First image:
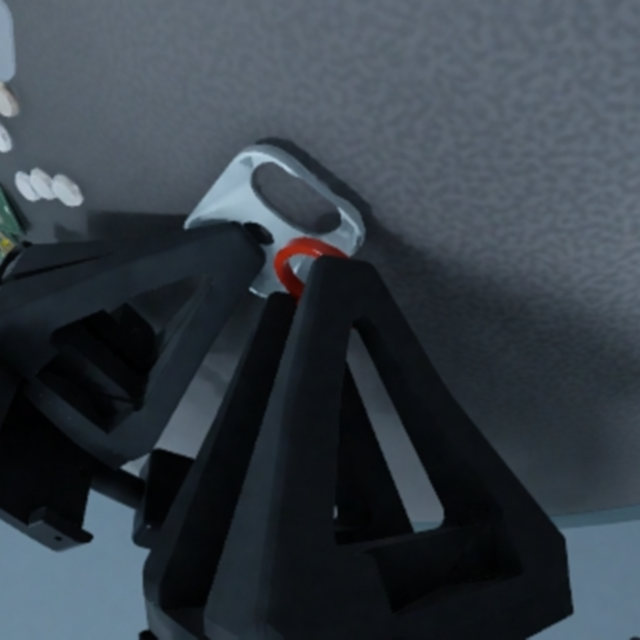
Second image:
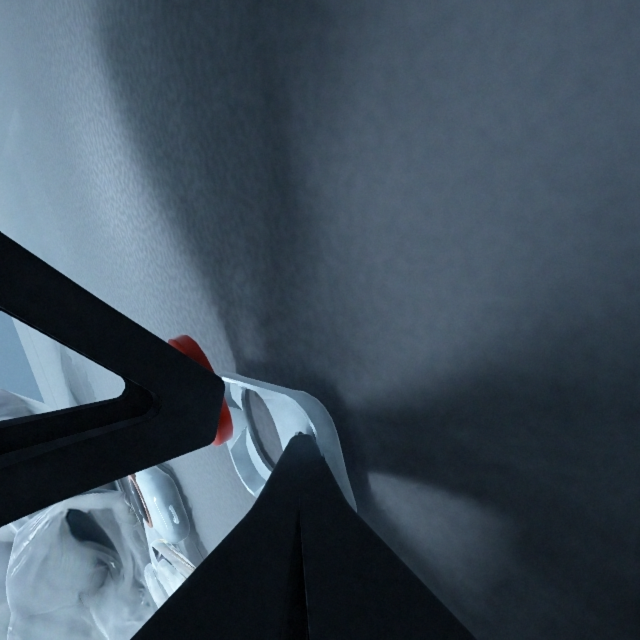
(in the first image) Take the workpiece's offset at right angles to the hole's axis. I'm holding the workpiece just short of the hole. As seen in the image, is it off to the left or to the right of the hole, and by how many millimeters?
To the right, 20 mm
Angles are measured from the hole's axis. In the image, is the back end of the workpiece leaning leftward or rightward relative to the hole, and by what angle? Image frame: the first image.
Leftward, 3.4°
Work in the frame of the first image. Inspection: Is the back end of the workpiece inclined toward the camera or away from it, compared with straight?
The back end is inclined 1.8° toward the camera.
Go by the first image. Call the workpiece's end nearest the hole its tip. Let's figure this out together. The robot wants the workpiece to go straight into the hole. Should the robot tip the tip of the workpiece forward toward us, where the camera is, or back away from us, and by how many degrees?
Forward toward us, 1.8 degrees.
